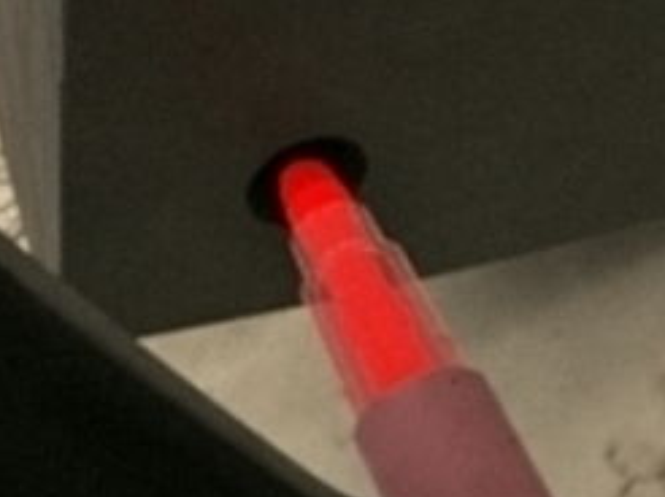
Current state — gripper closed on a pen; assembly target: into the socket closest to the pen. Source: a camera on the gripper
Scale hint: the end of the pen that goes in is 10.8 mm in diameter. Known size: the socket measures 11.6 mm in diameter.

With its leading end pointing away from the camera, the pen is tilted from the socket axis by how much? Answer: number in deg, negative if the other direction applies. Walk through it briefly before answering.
Leading end at (299, 165)
30 mm back along its center line: (442, 452)
If it were straight, that would be at (444, 452)
The difference has a component of 1.2 px nearer to the camera
At about 5.71 px/mm, that's 1.2 / 5.71 = 0.2 mm
Its tail end leans asin(0.2 / 30) = 0° that way
=> 0
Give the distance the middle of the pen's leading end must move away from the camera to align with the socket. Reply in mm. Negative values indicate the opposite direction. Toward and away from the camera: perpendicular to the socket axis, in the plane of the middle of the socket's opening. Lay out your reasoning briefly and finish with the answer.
Leading end at (299, 165), socket at (307, 182)
Gap along the axis ≈ 2.8 mm
Pushed straight in, it lands at (288, 142)
Its miss has a component of 44.5 px nearer to the camera
Scale that way ≈ 7.02 px/mm
Offset = 44.5 / 7.02 = 6.3 mm
=> 6.3
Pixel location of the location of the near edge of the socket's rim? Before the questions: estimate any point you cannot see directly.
(289, 145)
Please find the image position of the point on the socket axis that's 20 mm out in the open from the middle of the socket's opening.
(394, 355)
